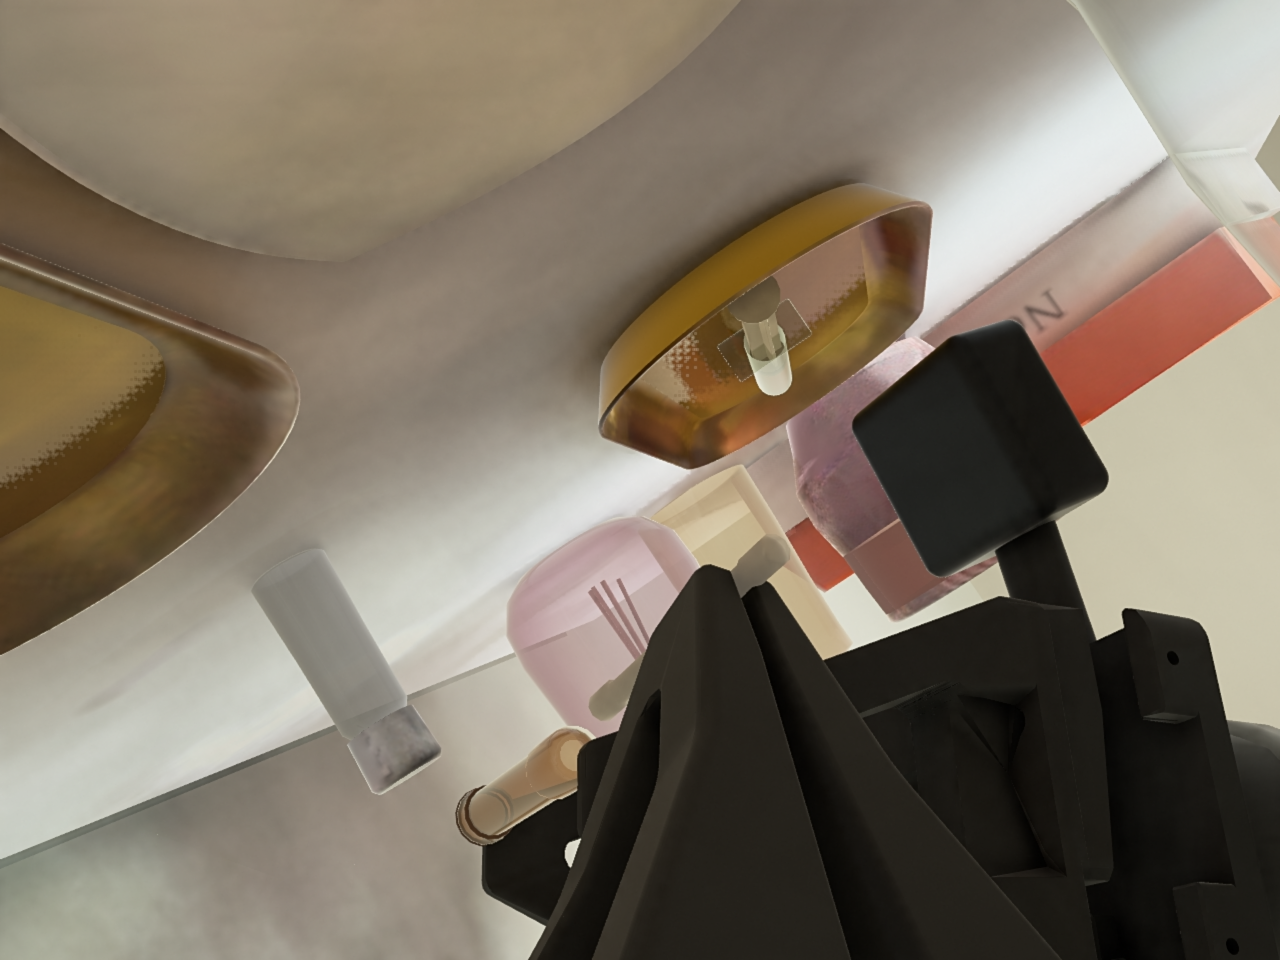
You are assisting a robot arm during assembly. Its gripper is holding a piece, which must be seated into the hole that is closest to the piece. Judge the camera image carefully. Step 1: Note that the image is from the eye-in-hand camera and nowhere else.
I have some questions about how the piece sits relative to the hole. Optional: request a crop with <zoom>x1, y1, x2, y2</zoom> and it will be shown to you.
<zoom>410, 570, 660, 820</zoom>
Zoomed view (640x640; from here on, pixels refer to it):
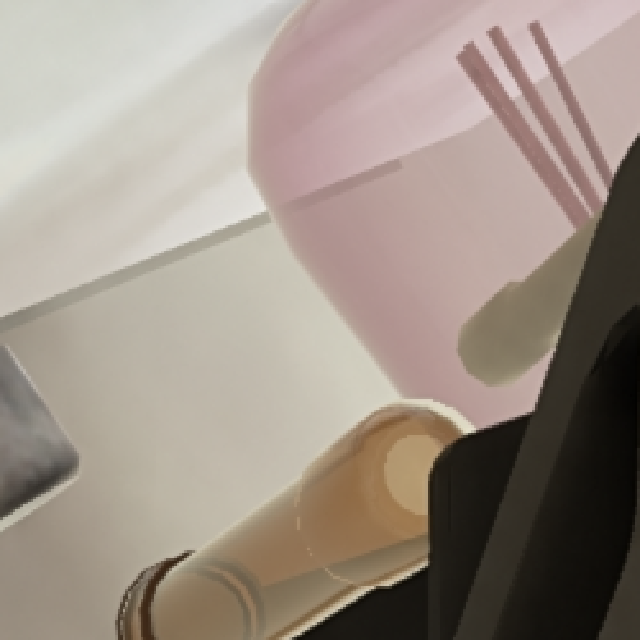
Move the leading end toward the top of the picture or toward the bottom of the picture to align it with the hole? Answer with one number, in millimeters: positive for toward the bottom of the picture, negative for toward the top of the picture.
-1.3
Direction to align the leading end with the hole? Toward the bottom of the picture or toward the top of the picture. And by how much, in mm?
1.3 mm up
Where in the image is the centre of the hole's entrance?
(421, 475)
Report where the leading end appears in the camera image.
(492, 350)
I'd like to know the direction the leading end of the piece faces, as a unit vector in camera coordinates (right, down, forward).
[-0.38, 0.46, 0.80]
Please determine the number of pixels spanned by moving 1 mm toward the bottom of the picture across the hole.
16.6
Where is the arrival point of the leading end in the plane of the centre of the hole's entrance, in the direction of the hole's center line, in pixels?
(341, 487)
